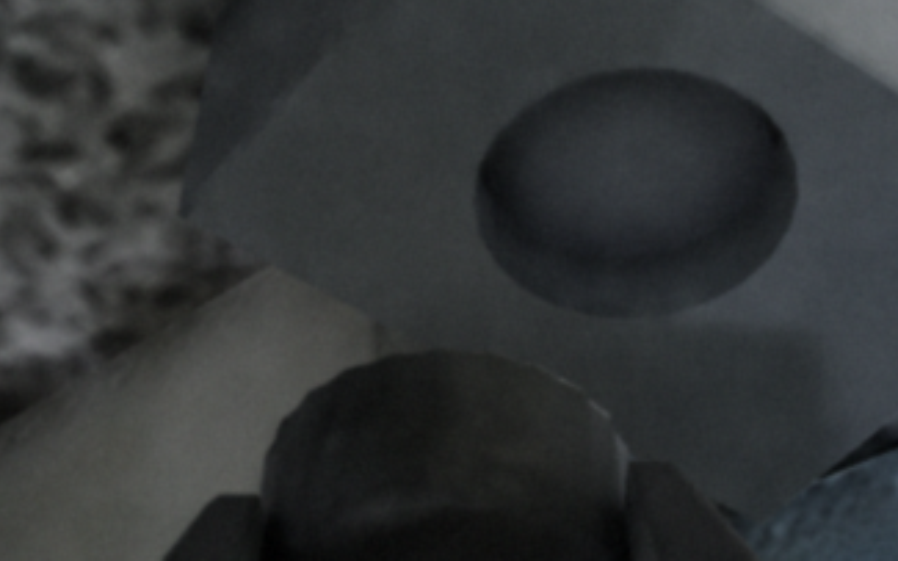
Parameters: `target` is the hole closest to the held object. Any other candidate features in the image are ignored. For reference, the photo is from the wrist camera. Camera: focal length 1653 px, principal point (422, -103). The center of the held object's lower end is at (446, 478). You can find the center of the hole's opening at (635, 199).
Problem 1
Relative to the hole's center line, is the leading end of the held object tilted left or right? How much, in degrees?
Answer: 0°
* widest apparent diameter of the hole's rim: 325 px
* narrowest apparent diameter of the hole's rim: 248 px
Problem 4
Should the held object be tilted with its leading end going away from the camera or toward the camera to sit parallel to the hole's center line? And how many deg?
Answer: toward, 1°
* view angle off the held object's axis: 48°
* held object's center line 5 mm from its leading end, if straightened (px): (447, 538)
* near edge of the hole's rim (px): (628, 67)
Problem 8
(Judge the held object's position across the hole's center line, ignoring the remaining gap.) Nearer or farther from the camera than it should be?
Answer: nearer
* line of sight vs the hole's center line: 41°
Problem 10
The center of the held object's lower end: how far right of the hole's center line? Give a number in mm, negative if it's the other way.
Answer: -16.1
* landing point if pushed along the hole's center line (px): (444, 196)
